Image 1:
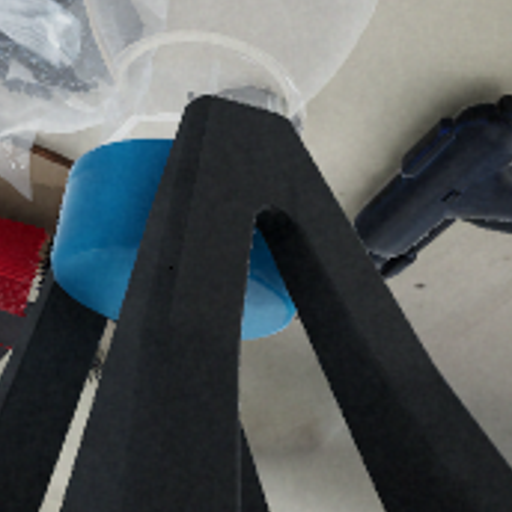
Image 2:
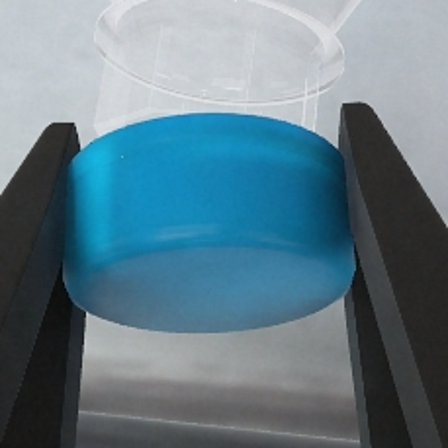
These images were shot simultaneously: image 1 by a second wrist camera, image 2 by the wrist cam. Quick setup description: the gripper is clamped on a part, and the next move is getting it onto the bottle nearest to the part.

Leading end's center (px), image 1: (184, 197)
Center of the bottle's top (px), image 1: (189, 176)
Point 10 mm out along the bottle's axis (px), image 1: (179, 235)
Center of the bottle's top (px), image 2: (205, 151)
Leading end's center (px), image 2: (206, 176)
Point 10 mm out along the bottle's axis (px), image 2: (193, 232)
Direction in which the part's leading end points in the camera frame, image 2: [-0.03, -0.85, 0.52]
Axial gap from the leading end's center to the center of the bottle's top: 3 mm
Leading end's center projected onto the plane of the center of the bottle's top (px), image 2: (210, 151)
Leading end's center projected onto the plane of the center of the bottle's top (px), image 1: (187, 178)
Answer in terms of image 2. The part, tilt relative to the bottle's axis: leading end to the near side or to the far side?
Far side
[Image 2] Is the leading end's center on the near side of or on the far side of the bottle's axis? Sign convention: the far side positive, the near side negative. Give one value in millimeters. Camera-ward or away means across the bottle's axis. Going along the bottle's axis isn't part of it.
0
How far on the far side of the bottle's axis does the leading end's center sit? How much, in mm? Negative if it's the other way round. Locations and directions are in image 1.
1
